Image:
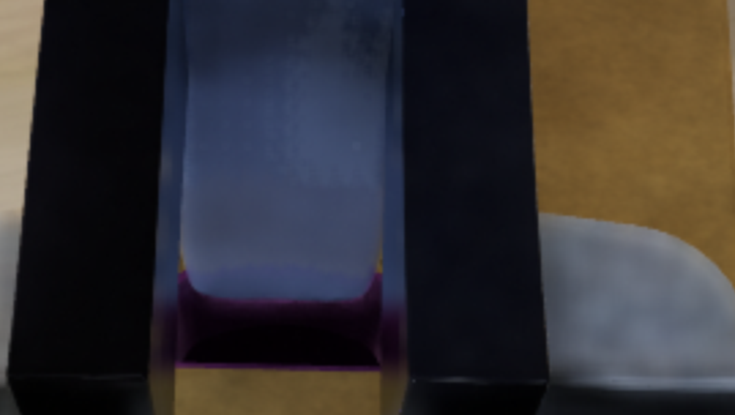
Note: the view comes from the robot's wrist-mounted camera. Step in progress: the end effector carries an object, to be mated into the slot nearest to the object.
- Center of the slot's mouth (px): (283, 310)
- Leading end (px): (280, 289)
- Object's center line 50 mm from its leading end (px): (288, 44)
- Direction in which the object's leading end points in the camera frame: [-0.07, 0.46, 0.88]

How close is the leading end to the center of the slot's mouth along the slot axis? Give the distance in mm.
Unclear from nearly end-on: probably 0 to 9 mm. A look from the side would help.
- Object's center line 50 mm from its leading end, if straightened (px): (284, 124)
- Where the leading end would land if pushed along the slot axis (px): (280, 295)

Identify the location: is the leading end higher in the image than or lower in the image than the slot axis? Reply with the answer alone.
Higher

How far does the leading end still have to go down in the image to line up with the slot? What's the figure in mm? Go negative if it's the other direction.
1.6

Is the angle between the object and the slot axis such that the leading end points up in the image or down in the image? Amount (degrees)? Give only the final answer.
Down, 7°

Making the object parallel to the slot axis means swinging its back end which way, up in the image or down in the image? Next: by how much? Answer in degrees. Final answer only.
Down, 7°
